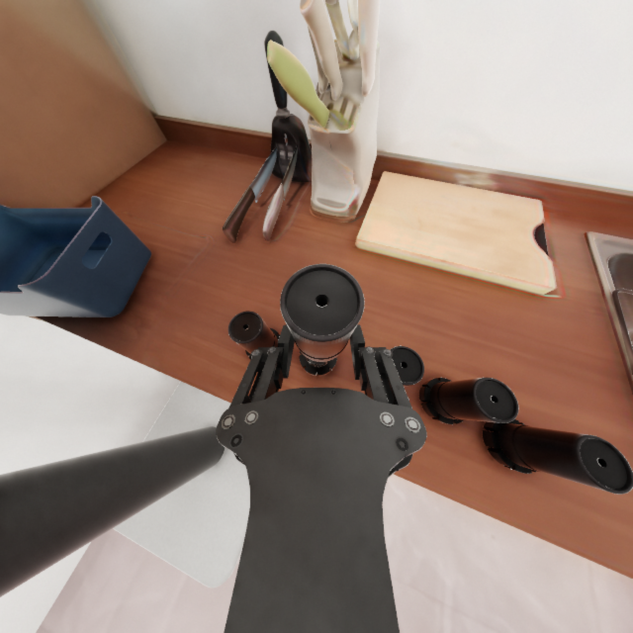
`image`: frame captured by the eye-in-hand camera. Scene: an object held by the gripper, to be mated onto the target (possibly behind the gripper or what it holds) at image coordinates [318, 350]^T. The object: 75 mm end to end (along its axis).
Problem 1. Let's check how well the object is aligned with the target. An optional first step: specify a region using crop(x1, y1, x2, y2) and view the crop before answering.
crop(200, 250, 360, 410)
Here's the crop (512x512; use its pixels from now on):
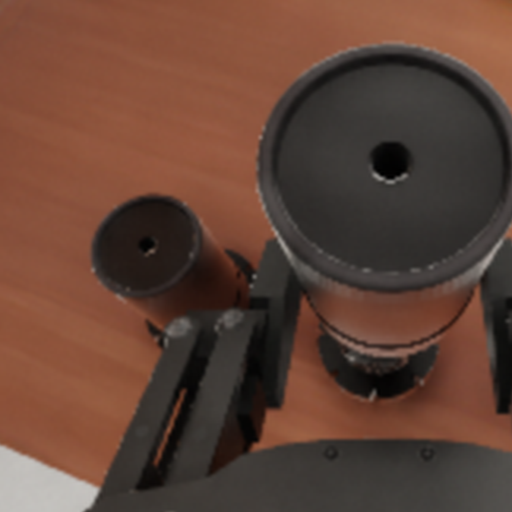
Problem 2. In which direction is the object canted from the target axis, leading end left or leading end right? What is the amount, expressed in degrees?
0°
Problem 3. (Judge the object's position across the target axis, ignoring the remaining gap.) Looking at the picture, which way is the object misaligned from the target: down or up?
Down
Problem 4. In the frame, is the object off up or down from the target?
down
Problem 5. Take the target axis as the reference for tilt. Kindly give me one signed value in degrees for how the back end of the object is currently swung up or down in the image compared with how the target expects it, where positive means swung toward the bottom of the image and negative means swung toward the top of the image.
+5°
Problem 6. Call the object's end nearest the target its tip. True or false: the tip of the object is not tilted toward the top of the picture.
False
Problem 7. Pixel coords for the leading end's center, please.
(387, 274)
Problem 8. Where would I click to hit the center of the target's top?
(378, 319)
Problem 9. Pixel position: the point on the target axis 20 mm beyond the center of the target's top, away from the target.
(378, 305)
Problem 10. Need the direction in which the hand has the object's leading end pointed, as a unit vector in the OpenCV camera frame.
[0.02, 0.33, 0.94]
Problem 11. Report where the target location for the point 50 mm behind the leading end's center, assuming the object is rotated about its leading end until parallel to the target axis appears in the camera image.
(388, 189)
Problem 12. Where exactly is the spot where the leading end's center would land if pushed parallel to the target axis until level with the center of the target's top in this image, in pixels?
(386, 345)
